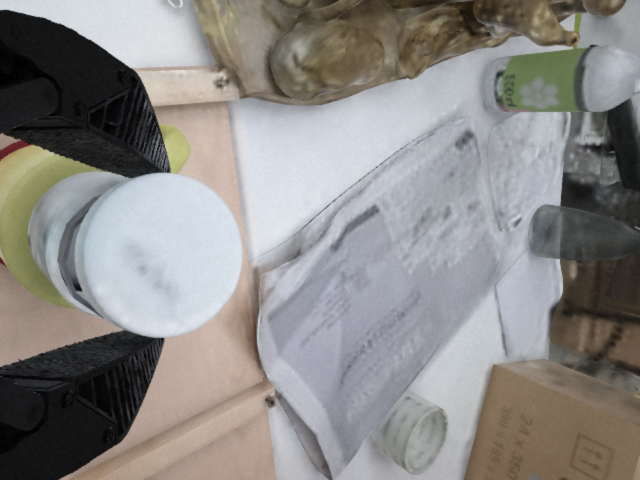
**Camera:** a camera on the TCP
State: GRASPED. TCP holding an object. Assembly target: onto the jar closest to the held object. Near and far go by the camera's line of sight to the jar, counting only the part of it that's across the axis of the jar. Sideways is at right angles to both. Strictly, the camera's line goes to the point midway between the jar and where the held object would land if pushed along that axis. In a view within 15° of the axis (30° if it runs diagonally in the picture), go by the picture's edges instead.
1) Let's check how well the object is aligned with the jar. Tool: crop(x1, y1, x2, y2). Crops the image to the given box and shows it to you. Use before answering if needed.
crop(0, 110, 280, 390)
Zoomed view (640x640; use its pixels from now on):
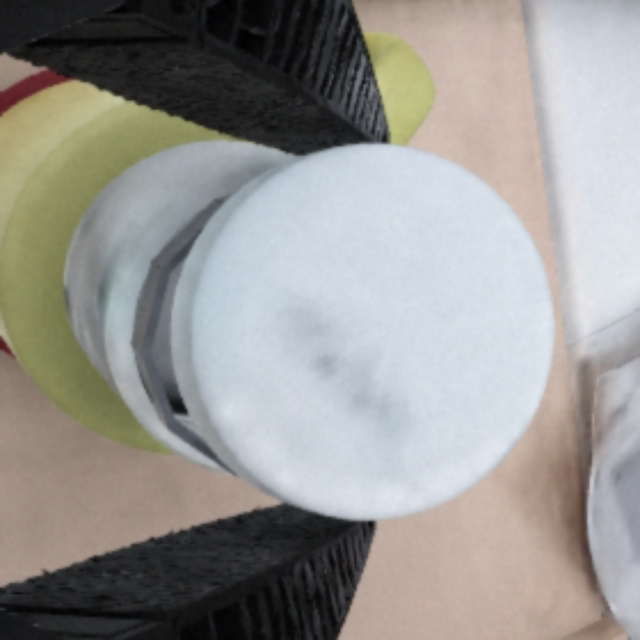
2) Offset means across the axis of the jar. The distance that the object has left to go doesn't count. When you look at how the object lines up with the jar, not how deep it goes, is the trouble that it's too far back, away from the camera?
Yes
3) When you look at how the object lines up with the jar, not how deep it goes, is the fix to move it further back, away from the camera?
No
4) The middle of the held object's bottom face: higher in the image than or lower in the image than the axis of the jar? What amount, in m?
Higher, 0.005 m
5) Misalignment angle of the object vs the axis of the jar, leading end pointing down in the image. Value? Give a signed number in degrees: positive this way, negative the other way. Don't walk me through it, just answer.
11
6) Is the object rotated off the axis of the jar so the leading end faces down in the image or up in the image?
Down
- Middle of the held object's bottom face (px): (368, 330)
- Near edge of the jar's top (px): (172, 253)
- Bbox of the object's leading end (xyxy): [170, 149, 526, 513]
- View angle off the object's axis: 23 degrees
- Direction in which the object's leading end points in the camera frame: [-0.67, 0.01, 0.74]
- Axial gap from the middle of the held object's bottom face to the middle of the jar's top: 0.014 m
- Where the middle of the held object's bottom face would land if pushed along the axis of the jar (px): (336, 312)
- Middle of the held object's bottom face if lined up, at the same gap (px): (343, 355)
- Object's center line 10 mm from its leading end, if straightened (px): (393, 344)
